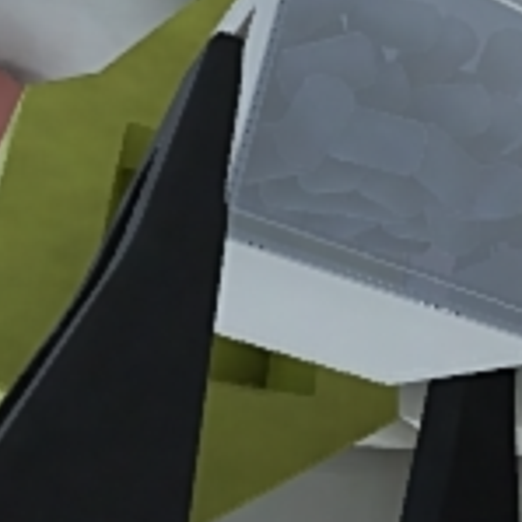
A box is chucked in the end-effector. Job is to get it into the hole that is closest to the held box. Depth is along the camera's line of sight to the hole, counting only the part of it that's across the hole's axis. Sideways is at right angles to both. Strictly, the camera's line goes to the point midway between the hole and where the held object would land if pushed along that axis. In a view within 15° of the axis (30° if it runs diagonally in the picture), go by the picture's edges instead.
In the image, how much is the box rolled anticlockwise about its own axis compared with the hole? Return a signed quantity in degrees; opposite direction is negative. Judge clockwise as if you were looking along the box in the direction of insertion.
-6
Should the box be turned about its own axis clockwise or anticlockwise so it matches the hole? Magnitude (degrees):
anticlockwise, 6°
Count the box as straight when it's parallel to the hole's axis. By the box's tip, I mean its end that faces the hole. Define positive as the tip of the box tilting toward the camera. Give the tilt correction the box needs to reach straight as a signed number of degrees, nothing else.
4
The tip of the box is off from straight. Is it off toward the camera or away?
away
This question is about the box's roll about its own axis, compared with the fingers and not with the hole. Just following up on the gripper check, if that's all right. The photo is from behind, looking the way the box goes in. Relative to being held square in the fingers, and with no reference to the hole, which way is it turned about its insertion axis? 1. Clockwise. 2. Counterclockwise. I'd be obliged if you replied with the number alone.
1
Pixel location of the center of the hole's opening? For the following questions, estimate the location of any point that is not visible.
(220, 258)
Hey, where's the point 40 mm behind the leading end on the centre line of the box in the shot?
(426, 126)
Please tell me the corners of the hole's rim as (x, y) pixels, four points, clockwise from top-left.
(126, 120), (331, 179), (314, 397), (77, 358)
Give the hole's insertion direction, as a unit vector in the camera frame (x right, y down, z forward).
[-0.47, 0.36, 0.81]
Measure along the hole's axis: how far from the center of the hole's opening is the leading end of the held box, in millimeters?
31 mm
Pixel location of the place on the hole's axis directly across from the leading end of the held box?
(294, 212)
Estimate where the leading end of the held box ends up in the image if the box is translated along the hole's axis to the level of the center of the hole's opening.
(219, 258)
